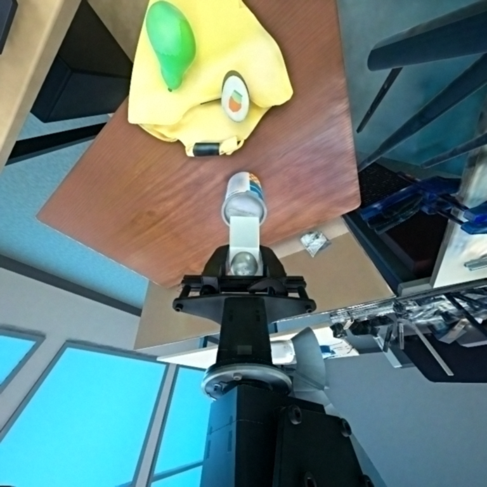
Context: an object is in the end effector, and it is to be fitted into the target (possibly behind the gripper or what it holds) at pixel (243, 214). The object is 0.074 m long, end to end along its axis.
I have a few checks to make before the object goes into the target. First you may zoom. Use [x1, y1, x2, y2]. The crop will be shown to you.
[170, 180, 300, 310]
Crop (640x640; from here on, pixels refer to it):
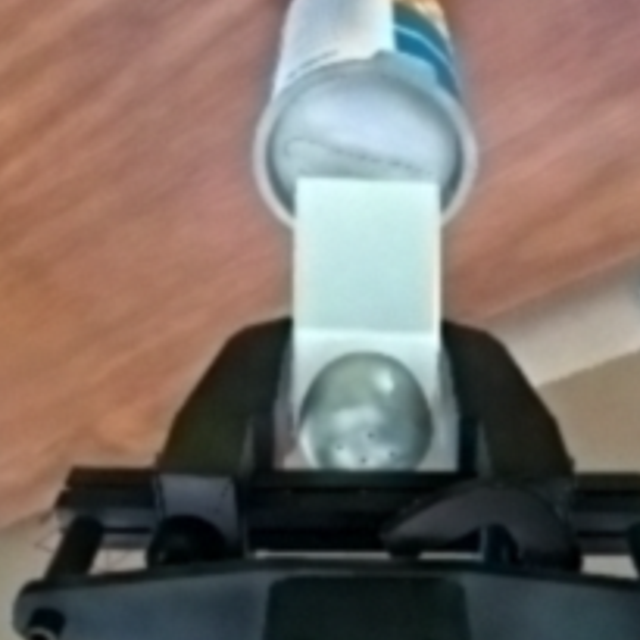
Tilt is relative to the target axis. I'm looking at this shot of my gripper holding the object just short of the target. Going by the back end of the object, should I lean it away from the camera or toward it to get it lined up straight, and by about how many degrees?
Away from the camera, 7°
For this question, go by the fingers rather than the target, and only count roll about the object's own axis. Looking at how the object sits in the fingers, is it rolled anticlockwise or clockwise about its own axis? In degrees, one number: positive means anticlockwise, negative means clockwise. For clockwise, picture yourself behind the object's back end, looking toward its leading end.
-2
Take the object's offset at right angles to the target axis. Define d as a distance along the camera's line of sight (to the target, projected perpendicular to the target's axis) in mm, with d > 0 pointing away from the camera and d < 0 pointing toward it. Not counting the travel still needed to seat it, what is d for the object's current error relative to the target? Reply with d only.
-3
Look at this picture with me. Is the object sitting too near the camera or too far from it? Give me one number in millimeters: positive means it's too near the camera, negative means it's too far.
+3 mm
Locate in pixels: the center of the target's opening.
(364, 167)
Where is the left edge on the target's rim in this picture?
(265, 166)
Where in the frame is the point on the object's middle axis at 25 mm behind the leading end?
(365, 299)
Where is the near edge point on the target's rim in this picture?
(365, 75)
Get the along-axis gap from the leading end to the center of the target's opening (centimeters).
3.8 cm
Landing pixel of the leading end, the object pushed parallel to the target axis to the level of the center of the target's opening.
(366, 159)
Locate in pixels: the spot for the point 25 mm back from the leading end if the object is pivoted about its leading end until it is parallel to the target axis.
(364, 308)
